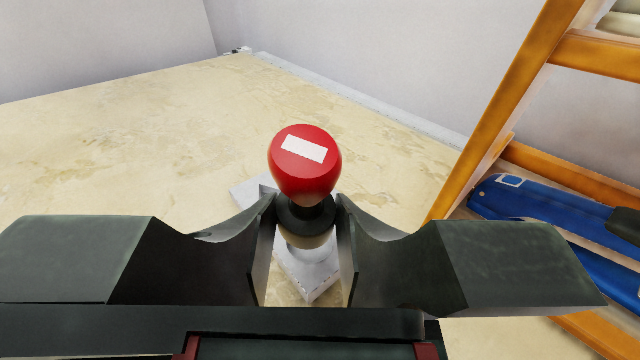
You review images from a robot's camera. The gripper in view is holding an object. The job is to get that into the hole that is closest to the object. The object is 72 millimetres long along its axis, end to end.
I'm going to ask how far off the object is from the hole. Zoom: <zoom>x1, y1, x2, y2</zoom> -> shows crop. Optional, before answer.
<zoom>180, 40, 500, 360</zoom>
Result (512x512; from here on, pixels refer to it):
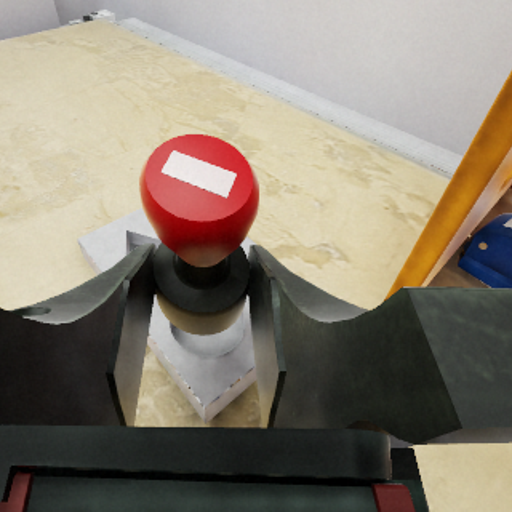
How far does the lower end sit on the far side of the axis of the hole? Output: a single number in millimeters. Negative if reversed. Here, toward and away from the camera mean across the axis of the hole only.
-9.9
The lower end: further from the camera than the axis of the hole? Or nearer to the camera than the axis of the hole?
Nearer
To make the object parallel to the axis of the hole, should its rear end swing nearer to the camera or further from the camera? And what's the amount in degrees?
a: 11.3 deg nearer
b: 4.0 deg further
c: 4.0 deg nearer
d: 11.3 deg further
d
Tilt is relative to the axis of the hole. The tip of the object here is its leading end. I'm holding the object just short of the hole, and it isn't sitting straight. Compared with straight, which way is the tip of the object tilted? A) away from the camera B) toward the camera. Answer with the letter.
A
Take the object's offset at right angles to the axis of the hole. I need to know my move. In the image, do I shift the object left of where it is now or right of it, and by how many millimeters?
Right of it, 2.2 mm
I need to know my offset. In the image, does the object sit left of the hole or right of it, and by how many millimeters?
Left of it, 2.2 mm
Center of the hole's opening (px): [207, 319]
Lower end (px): [200, 290]
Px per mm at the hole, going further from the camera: 1.7
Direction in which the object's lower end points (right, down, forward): [-0.02, 0.57, 0.82]
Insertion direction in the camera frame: [-0.01, 0.72, 0.70]
